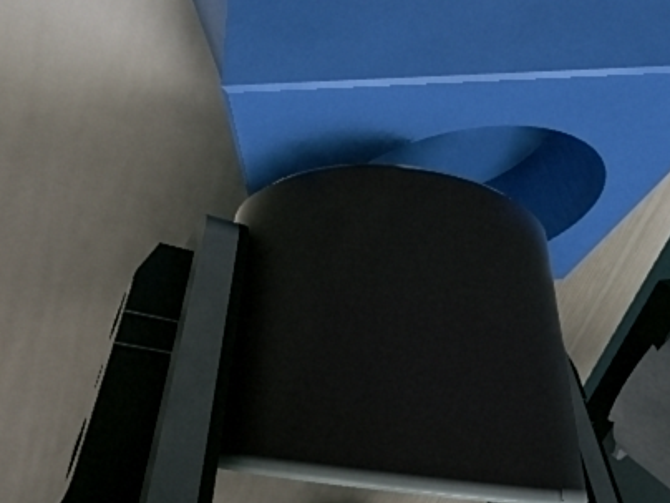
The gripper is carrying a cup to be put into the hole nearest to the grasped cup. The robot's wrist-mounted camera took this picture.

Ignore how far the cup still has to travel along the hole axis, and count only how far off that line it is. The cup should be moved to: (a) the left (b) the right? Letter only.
b
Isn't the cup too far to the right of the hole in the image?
No
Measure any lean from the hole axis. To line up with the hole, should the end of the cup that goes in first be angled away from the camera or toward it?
away
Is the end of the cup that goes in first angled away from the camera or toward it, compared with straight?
toward
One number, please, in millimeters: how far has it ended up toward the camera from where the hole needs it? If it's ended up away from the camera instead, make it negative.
+12.5 mm
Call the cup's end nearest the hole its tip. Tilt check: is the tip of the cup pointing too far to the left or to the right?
right
